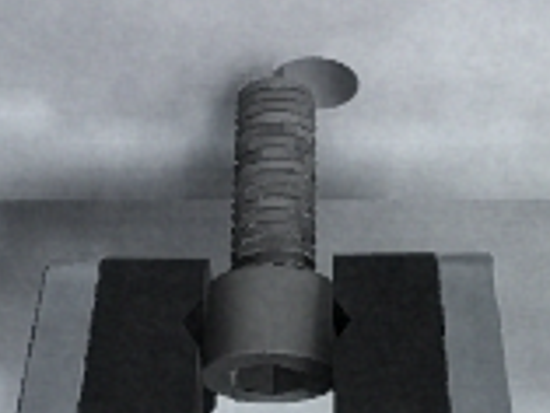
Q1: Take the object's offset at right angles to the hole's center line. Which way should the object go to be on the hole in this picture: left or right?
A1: right
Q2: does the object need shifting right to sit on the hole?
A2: yes
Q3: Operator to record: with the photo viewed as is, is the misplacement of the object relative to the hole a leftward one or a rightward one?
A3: Leftward
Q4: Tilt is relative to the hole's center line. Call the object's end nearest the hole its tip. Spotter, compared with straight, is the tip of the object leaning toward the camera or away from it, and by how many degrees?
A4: Toward the camera, 6°
